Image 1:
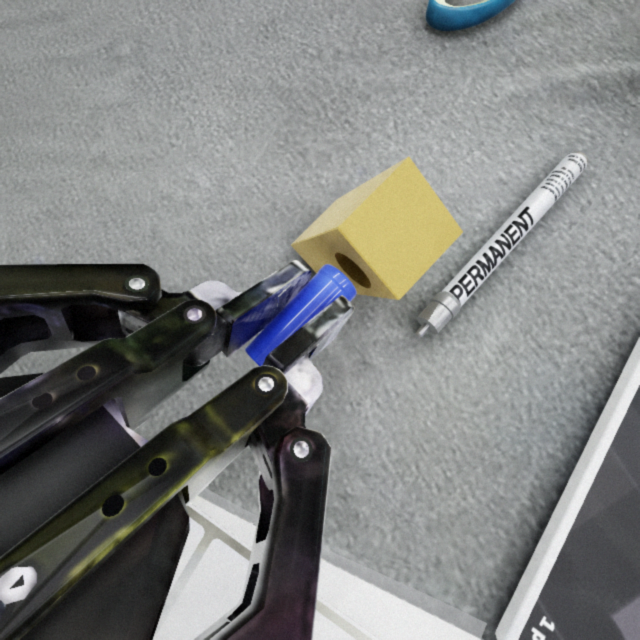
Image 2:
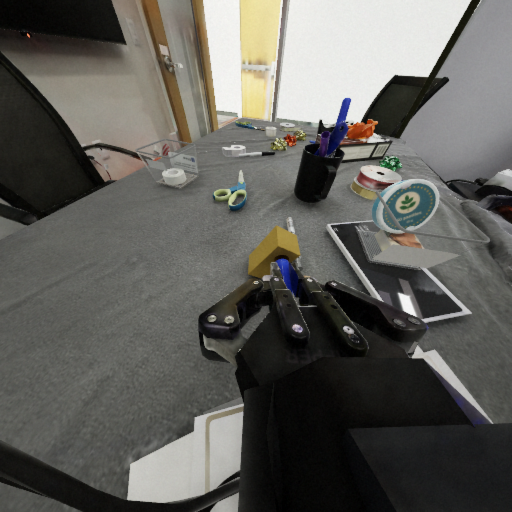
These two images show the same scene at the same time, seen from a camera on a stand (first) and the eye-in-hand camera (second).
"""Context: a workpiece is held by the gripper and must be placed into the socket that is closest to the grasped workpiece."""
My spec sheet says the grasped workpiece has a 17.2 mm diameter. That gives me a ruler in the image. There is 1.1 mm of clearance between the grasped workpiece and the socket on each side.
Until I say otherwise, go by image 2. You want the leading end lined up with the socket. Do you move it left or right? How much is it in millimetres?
right, 0.1 mm
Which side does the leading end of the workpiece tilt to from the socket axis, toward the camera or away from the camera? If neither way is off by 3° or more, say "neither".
neither
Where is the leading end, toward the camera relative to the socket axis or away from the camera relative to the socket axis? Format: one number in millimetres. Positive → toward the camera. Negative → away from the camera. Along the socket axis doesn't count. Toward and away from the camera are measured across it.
1.9
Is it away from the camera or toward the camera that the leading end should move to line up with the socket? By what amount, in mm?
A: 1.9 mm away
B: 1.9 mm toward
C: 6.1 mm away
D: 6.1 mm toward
A
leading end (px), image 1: (341, 278)
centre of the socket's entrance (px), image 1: (352, 270)
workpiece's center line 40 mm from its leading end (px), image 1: (269, 353)
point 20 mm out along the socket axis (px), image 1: (317, 306)
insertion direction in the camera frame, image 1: [0.69, -0.71, 0.12]
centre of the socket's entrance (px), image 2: (281, 259)
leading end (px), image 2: (281, 262)
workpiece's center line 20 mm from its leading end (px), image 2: (283, 276)
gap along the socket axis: 6.0 mm
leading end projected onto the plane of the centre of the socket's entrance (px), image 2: (281, 258)
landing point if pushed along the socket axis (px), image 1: (351, 268)
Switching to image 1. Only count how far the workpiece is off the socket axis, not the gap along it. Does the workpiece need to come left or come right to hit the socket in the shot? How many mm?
Right, 1.0 mm
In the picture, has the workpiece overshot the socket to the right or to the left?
It has overshot to the left.
